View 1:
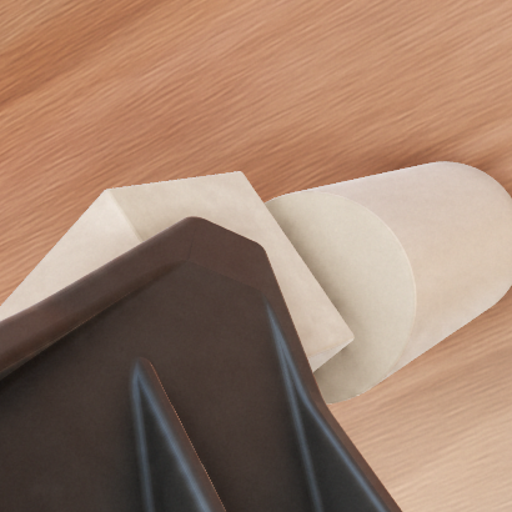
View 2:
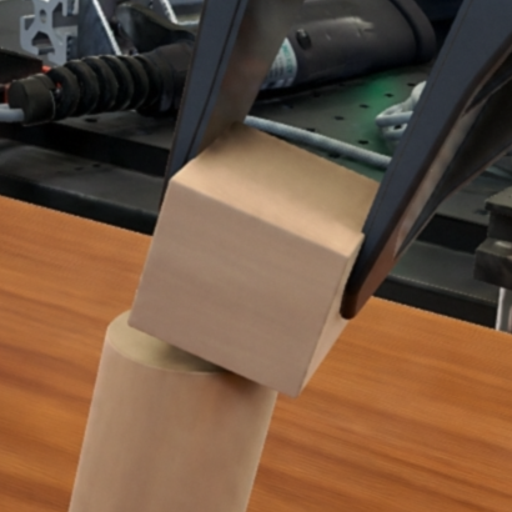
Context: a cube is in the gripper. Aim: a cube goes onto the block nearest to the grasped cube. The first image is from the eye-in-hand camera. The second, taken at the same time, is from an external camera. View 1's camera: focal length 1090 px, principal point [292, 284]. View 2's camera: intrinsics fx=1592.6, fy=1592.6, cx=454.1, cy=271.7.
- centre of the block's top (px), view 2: [199, 333]
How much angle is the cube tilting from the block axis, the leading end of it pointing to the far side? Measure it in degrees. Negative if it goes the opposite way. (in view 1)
-16
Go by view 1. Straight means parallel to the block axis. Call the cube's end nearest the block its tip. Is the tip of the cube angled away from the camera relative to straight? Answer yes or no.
no
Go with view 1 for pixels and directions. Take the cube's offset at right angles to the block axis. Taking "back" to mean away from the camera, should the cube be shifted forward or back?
forward
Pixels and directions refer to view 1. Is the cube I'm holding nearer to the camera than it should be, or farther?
It's farther than it should be.
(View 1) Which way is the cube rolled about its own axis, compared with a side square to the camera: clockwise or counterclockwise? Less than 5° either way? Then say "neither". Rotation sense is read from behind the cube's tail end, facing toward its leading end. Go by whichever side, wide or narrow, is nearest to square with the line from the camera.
counterclockwise
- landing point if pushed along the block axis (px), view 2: [239, 353]
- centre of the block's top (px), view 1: [309, 299]
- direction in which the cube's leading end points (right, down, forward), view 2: [-0.33, 0.82, 0.46]
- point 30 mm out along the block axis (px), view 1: [238, 324]
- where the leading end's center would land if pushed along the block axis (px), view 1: [244, 307]
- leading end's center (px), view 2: [241, 325]
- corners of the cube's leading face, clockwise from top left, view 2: [191, 255], [347, 324], [295, 402], [125, 326]
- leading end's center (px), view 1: [232, 311]
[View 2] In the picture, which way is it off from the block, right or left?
right
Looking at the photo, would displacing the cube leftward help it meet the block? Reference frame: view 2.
Yes
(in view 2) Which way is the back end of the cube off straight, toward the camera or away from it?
Toward the camera, by 10°.
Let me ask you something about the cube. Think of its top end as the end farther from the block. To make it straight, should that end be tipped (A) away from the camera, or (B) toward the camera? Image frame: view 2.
A
